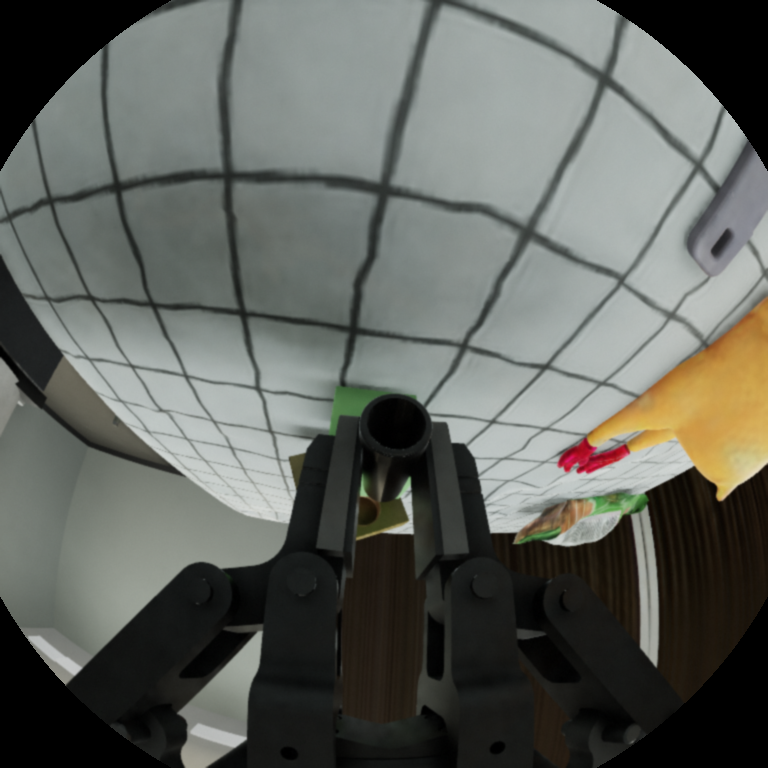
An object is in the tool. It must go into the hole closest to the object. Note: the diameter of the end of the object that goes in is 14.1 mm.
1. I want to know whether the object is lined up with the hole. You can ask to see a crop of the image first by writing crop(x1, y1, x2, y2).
crop(270, 350, 450, 530)
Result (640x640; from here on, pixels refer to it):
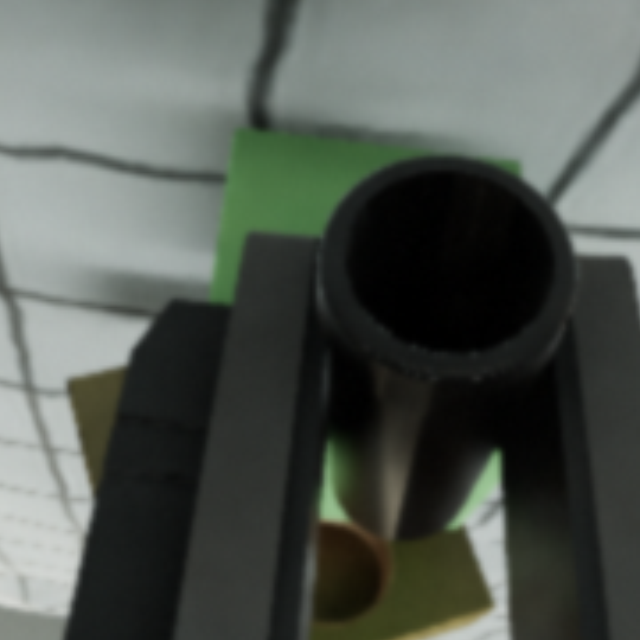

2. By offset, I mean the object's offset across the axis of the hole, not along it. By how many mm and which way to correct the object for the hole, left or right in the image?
3 mm left

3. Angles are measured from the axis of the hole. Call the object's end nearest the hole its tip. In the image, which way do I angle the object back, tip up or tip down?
Tip up

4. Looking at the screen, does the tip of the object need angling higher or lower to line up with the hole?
Higher

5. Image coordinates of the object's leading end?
[401, 475]

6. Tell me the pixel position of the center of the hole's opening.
[329, 564]

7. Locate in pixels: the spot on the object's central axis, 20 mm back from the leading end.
[418, 400]

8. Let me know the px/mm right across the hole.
7.2

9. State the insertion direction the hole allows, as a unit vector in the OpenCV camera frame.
[-0.14, 0.56, 0.82]

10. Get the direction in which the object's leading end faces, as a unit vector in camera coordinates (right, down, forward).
[-0.07, 0.60, 0.80]

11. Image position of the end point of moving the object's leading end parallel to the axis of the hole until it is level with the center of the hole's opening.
[353, 568]
